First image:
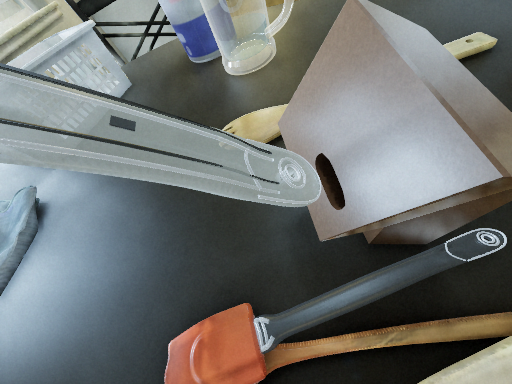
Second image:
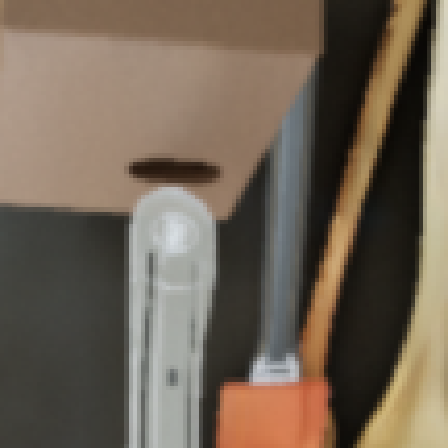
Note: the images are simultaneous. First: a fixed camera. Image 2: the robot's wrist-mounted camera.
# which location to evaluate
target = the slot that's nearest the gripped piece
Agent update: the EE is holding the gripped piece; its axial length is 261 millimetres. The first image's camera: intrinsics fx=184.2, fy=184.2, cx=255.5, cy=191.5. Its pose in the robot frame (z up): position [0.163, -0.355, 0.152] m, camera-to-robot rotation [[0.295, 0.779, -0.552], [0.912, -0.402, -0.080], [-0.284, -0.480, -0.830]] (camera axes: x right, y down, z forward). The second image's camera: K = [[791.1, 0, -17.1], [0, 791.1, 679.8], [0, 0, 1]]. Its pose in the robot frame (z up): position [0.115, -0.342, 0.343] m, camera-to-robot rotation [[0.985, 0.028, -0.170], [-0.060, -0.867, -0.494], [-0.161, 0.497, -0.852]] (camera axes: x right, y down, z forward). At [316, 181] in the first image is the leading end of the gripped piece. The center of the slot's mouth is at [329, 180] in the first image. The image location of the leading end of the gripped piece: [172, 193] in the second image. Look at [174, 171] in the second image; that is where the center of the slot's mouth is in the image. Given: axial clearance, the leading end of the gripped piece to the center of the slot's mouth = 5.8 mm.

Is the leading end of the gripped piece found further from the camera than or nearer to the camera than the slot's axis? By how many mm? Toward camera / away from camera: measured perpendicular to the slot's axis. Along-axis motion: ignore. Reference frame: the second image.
0.8 mm further

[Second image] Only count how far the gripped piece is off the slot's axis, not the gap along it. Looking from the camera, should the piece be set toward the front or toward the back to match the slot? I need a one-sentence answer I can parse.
It should be set toward the front.

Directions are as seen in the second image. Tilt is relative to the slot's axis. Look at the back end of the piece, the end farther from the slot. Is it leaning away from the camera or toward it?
Toward it

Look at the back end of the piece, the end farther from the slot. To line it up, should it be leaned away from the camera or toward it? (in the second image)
Away
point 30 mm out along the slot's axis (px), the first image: [263, 184]
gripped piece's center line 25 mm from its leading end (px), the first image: [268, 172]
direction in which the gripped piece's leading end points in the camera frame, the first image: [0.82, 0.09, 0.56]
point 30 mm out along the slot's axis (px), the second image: [172, 278]
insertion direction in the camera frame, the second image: [0.04, -1.00, 0.06]
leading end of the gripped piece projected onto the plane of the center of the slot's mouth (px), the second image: [172, 173]
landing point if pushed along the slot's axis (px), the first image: [327, 180]
